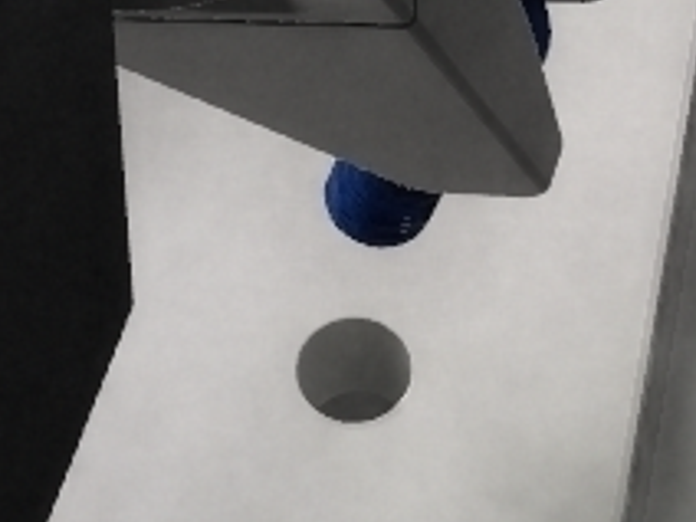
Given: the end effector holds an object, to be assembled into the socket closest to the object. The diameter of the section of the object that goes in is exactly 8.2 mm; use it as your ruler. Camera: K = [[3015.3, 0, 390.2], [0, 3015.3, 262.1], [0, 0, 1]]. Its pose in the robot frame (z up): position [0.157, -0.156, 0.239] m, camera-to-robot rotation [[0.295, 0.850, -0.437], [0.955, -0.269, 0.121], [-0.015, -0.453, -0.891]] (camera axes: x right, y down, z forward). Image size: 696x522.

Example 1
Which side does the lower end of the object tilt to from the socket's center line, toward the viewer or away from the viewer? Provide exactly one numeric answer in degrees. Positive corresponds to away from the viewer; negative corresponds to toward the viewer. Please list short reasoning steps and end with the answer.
Lower end at (378,199)
10 mm back along its center line: (406,140)
If it were straight, that would be at (375,133)
The difference has a component of 6.4 px toward the viewer
At about 12.18 px/mm, that's 6.4 / 12.18 = 0.5 mm
Its top leans asin(0.5 / 10) = 3° that way, so its lower end points away from the viewer
Answer: 3

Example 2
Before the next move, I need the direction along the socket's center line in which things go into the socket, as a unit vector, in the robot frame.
[0.00, 0.00, -1.00]

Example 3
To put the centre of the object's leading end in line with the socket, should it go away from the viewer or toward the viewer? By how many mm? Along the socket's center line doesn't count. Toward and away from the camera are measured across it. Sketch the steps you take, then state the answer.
Lower end at (378,199), socket at (354,369)
Gap along the axis ≈ 20.1 mm
Pushed straight in, it lands at (382,317)
Its miss has a component of 50.3 px away from the viewer
Scale that way ≈ 11.27 px/mm
Offset = 50.3 / 11.27 = 4.5 mm
Answer: toward, 4.5 mm

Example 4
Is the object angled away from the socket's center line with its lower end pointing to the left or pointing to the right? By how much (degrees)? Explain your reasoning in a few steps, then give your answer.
Lower end at (378,199)
10 mm back along its center line: (406,140)
If it were straight, that would be at (375,133)
The difference has a component of 30.3 px to the right
At about 13.96 px/mm, that's 30.3 / 13.96 = 2.2 mm
Its top leans asin(2.2 / 10) = 13° that way, so its lower end points to the left
Answer: left, 13°
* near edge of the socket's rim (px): (356,421)
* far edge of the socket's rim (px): (351,318)
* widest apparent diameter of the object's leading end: 110 px
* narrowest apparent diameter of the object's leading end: 97 px
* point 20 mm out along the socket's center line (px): (347,255)
